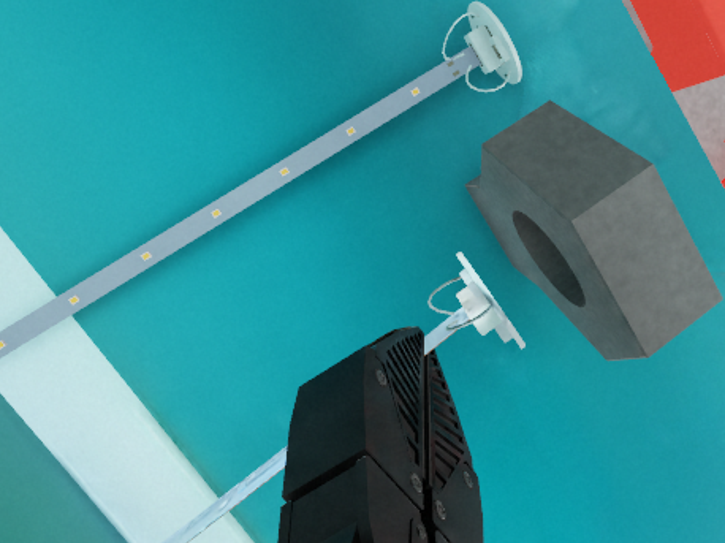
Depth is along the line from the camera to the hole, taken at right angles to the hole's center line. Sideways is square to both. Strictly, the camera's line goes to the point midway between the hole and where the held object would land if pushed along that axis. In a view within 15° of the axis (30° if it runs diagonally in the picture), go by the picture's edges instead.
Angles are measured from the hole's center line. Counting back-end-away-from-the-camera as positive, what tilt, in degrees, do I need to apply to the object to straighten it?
-6 degrees
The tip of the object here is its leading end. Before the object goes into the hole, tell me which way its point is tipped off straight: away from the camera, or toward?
Toward
